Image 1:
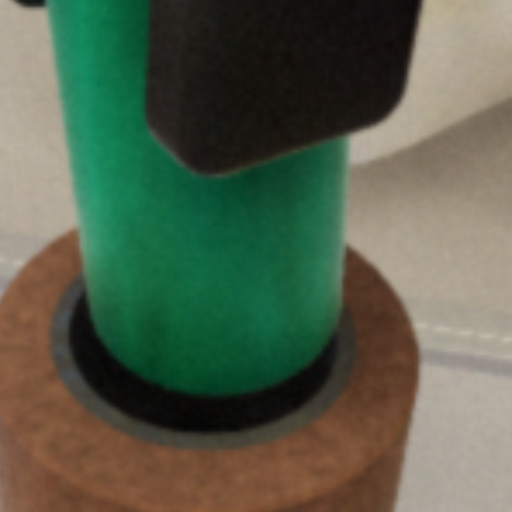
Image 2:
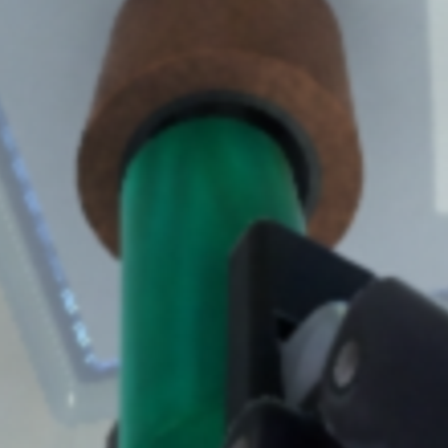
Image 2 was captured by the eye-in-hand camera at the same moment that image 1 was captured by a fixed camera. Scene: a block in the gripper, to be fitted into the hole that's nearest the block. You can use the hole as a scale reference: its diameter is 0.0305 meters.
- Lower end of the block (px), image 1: [215, 296]
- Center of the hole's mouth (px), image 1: [204, 326]
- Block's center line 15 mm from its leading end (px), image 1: [213, 195]
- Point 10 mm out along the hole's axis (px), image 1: [208, 257]
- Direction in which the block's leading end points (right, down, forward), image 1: [0.01, 0.84, 0.55]
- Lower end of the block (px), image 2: [207, 189]
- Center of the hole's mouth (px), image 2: [220, 180]
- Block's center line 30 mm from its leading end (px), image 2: [220, 314]
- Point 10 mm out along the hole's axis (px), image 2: [218, 216]
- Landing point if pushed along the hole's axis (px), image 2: [208, 179]
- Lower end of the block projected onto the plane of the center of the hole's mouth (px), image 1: [213, 316]
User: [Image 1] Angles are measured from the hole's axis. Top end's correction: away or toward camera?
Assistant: away
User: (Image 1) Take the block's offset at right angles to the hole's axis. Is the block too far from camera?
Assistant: Yes
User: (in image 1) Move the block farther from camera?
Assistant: No
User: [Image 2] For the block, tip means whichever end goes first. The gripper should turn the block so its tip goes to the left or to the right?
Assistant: So the tip goes to the right.
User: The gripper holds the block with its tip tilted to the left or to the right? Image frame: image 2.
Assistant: The tip is tilted to the left.
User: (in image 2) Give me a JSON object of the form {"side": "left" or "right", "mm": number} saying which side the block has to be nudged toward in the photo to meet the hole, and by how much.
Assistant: {"side": "right", "mm": 2}
